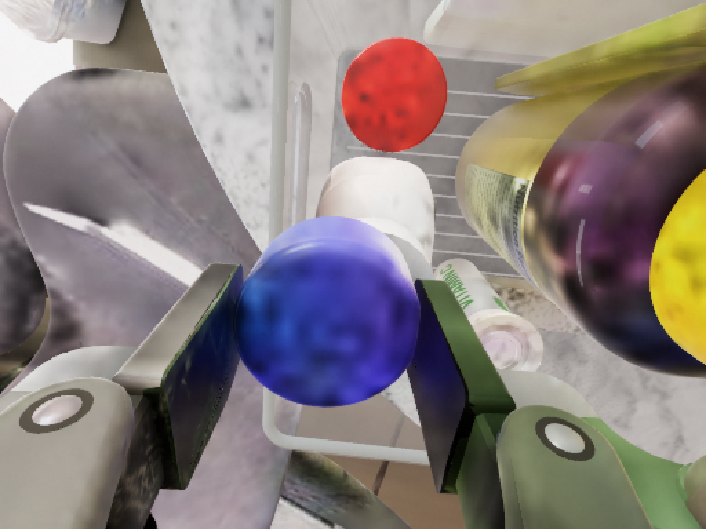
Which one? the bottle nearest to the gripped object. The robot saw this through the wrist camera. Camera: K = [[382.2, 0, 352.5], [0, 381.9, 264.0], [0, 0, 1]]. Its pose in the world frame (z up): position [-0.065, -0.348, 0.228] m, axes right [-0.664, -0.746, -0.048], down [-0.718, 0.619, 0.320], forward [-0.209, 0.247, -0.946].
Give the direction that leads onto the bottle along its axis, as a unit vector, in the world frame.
[0.00, 0.00, -1.00]
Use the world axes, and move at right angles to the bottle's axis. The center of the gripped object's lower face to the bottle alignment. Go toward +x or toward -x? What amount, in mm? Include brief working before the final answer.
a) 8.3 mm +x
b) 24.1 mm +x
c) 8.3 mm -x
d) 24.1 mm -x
Move to the right ≈ 9.1 mm, along [-0.75, -0.66, 0.00]
Move away from the viewer ≈ 2.3 mm, along [-0.66, 0.75, 0.00]
x: 9.1 × -0.75 + 2.3 × -0.66 = -8.3 mm
So: c
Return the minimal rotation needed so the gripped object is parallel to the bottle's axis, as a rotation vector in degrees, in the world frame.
[1, 6, 0]
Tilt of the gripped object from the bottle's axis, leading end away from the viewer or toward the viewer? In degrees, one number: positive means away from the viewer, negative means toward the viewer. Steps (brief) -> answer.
If it were straight, the gripped object would be seen about 24° from end-on
It's seen about 29° from end-on
Its rear end leans 29 - 24 = 5° away from the viewer, so its leading end points toward the viewer
So: -5
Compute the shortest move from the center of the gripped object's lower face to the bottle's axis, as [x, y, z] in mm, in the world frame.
[-8.4, -4.3, 0.0]
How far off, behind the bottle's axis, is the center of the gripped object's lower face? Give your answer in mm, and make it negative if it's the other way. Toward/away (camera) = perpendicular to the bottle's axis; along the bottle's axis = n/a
-2.3
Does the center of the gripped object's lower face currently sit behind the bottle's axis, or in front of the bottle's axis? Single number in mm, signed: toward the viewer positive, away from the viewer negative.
2.3
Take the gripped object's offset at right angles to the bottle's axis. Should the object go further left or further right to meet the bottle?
right
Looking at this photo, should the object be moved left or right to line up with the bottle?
It should be moved right.
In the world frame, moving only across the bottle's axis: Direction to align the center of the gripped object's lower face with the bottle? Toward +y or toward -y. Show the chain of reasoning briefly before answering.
Move to the right ≈ 9.1 mm, along [-0.75, -0.66, 0.00]
Move away from the viewer ≈ 2.3 mm, along [-0.66, 0.75, 0.00]
y: 9.1 × -0.66 + 2.3 × 0.75 = -4.3 mm
So: -y
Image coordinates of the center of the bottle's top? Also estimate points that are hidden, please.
x=368, y=300
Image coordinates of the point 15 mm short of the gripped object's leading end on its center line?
x=328, y=330
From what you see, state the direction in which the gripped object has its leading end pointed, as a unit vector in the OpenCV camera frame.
[-0.01, -0.41, 0.91]
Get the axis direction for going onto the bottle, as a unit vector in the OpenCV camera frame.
[0.05, -0.32, 0.95]
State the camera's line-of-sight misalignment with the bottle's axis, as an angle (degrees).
24°
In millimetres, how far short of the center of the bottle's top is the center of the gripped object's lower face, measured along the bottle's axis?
5.2 mm
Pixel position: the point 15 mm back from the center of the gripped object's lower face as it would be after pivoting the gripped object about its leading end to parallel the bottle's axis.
x=324, y=324
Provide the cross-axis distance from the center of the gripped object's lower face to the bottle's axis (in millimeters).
9.4 mm
